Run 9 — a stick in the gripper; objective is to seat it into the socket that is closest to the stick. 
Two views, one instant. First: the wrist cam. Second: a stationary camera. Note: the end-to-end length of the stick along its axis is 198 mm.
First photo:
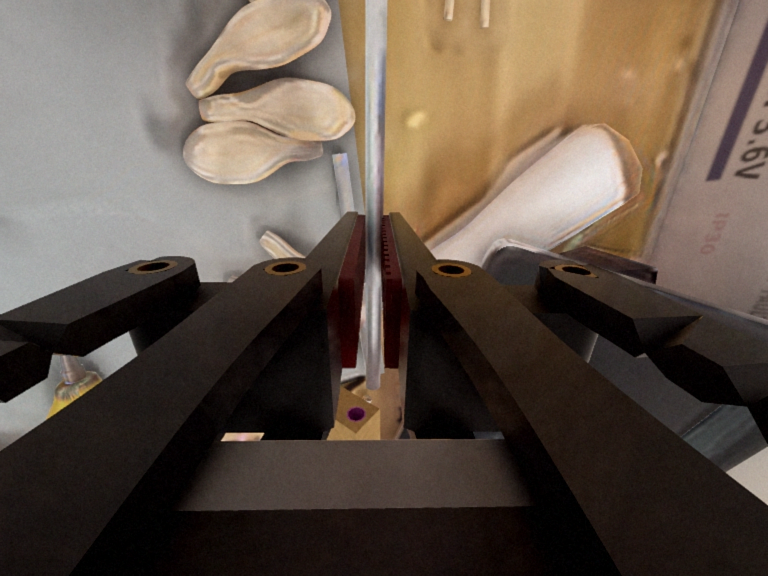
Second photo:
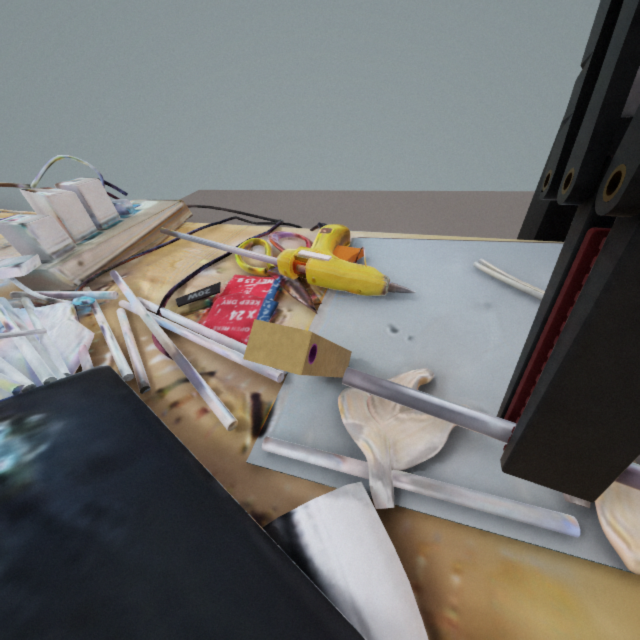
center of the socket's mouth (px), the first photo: (356, 414)
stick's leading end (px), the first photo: (372, 385)
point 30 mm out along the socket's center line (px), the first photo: (354, 364)
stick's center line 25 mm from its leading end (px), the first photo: (373, 338)
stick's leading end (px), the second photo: (344, 375)
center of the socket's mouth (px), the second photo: (312, 353)
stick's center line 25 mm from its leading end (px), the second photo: (409, 397)
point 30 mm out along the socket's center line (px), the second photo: (380, 370)
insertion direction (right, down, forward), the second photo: [-0.92, -0.18, 0.35]
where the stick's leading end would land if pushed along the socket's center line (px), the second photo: (304, 364)
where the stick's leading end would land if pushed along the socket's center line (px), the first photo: (373, 413)

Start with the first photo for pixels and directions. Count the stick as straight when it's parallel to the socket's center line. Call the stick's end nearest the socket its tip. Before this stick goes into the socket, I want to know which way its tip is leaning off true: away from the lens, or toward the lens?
Toward the lens

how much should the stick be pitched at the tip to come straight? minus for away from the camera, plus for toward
-5°

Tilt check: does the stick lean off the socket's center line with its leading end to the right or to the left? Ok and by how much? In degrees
1° left

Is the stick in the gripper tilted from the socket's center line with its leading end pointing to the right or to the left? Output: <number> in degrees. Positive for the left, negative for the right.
1

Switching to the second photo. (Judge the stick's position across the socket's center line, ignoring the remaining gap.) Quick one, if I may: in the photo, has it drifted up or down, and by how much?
Down, 5.3 mm

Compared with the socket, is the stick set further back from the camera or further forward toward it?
Further forward

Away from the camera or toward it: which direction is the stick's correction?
Away from the camera.
